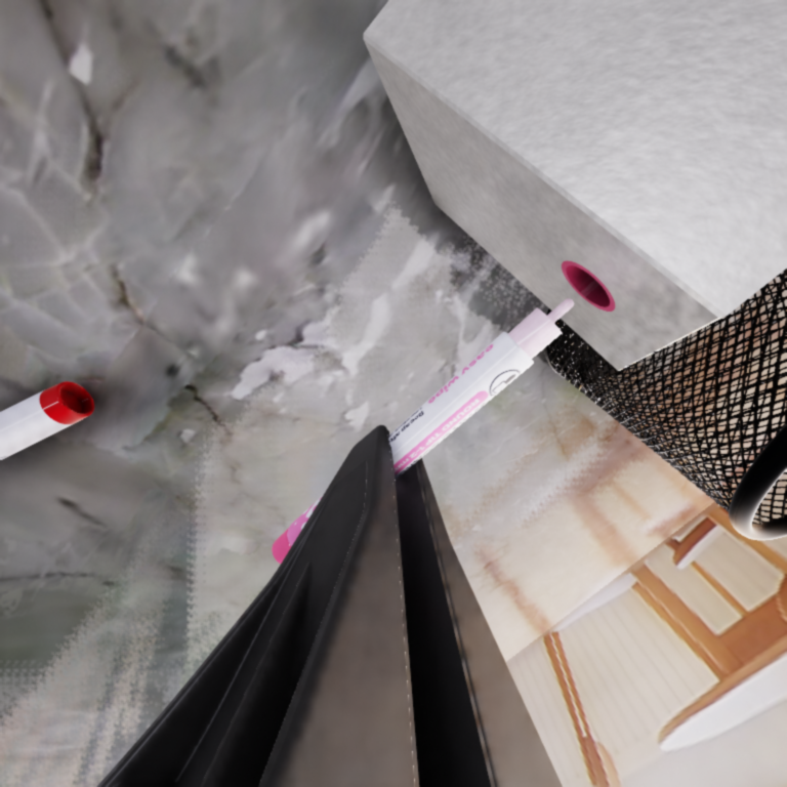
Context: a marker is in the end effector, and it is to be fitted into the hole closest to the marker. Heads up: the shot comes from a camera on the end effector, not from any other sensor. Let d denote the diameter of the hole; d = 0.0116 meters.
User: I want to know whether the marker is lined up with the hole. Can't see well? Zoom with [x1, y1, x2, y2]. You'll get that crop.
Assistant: [440, 240, 630, 430]
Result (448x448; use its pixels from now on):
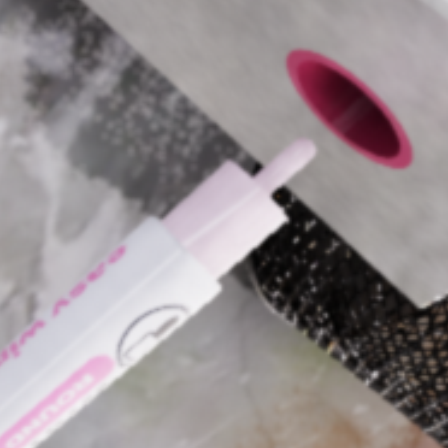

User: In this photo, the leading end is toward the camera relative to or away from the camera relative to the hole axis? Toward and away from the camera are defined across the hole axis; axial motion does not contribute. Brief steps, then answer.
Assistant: Leading end at x=312, y=141, hole at x=346, y=110
Gap along the axis ≈ 3.2 mm
Pushed straight in, it lands at x=341, y=116
Its miss has a component of 8.3 px away from the camera
Scale that way ≈ 3.91 px/mm
Offset = 8.3 / 3.91 = 2.1 mm
So: Away

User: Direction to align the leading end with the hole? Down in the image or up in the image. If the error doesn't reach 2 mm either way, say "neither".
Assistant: neither

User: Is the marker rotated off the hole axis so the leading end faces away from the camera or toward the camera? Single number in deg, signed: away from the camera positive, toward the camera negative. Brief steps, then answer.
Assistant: If it were straight, the marker would be seen about 75° from end-on
It's seen about 81° from end-on
Its back end leans 81 - 75 = 6° away from the camera, so its leading end points toward the camera
So: -6
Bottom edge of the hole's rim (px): x=395, y=156
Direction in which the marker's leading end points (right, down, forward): [0.68, -0.65, -0.32]
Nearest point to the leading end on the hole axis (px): x=317, y=136
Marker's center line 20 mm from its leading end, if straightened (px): x=144, y=292
